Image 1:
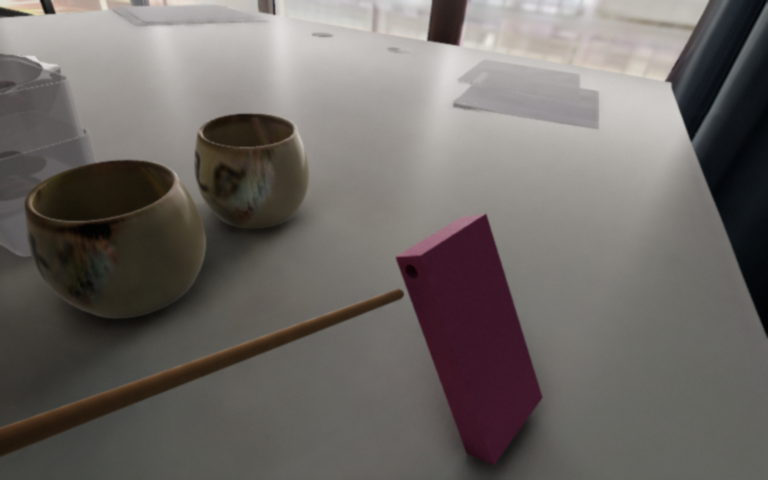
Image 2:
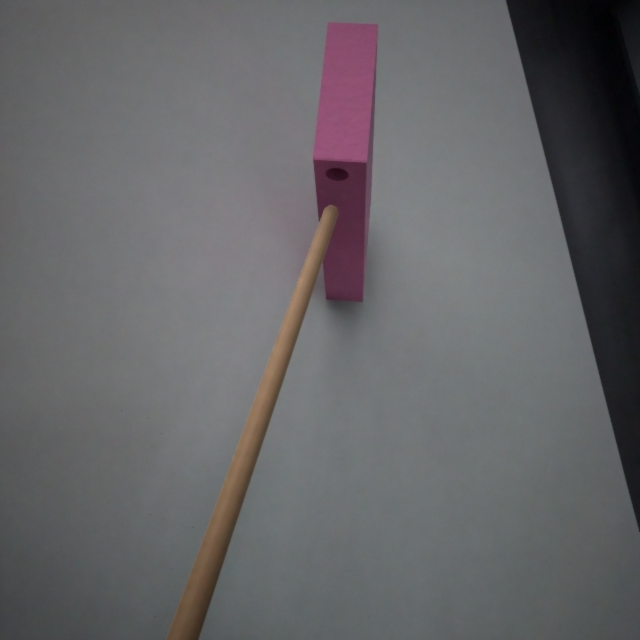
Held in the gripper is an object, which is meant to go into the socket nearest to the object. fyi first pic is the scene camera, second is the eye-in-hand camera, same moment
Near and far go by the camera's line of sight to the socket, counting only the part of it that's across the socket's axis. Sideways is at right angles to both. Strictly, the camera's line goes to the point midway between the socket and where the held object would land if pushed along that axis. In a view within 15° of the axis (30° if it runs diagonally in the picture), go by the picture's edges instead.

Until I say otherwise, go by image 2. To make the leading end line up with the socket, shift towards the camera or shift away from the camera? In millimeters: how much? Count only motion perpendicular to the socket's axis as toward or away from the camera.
5 mm towards

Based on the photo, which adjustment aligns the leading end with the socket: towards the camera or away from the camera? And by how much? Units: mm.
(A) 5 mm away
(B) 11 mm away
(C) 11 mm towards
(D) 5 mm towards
D

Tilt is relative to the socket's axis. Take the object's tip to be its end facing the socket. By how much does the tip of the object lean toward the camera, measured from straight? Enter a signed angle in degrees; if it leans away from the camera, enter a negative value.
-8°

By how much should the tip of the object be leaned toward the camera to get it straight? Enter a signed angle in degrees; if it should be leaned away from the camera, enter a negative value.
8°

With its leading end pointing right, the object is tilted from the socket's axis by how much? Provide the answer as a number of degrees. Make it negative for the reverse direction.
11
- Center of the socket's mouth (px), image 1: (411, 271)
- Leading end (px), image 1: (402, 292)
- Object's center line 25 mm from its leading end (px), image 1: (340, 315)
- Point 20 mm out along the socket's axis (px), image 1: (372, 297)
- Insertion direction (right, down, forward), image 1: [0.69, -0.38, 0.61]
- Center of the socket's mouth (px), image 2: (337, 174)
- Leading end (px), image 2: (332, 207)
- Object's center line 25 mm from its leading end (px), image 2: (305, 286)
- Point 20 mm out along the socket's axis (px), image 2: (330, 245)
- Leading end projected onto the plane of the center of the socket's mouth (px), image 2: (335, 184)
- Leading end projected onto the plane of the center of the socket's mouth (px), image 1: (414, 284)

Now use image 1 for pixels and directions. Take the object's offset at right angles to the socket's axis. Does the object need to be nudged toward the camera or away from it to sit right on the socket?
Toward it

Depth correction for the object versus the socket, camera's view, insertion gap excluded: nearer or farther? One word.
nearer

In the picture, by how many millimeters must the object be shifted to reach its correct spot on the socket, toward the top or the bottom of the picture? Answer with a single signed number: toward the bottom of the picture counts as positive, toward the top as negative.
-4 mm
